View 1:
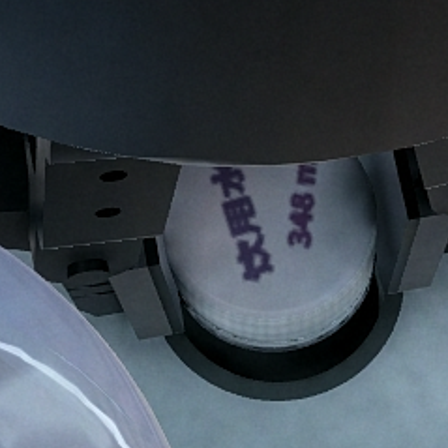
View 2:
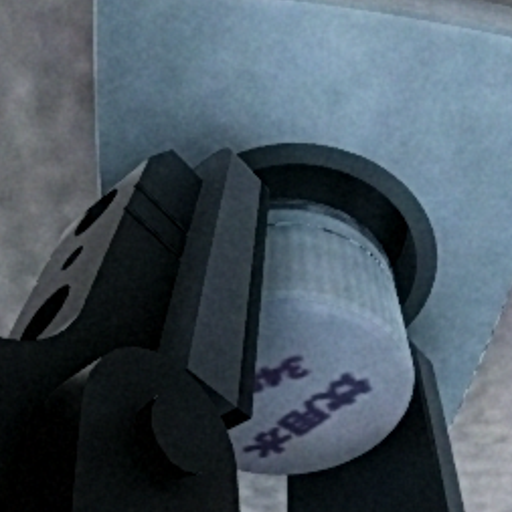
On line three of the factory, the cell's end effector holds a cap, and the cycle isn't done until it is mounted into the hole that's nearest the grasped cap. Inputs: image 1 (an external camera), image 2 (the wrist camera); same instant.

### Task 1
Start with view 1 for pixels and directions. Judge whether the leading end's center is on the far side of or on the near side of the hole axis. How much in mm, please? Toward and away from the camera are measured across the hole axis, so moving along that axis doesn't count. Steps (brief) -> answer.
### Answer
View 1: leading end at (272, 249), hole at (277, 276)
View 2: leading end at (280, 299), hole at (297, 270)
Let g be the gap along the axis, d the offset away from view 1's camera, and s the offset to the right in view 1
s ≈ -0.9 mm
In view 1 it looks 4.0 mm out along the axis: 0.32 g + 0.95 d + 0.01 s = 4.0
In view 2 it looks 4.1 mm out along the axis: 0.6 g + 0.38 d - 0.71 s = 4.1
Solving: g = 3.9 mm, d = 2.9 mm
Answer: 2.9 mm to the far side
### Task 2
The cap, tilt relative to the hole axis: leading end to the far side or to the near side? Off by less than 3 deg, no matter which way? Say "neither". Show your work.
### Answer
If it were straight, the cap would be seen about 20° from end-on
It's seen about 14° from end-on
Its back end leans 20 - 14 = 6° to the near side, so its leading end points to the far side
Answer: far side
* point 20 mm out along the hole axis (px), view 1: (279, 230)
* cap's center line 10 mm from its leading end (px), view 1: (272, 232)
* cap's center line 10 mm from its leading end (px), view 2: (283, 347)
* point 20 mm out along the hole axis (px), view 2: (291, 374)
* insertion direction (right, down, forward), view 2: [0.04, -0.57, 0.82]
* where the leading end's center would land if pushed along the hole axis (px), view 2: (282, 281)
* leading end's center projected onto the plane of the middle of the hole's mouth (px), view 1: (272, 258)
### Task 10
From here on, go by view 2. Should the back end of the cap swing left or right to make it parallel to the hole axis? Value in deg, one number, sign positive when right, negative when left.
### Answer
-5
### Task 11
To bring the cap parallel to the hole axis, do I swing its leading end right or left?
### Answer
right
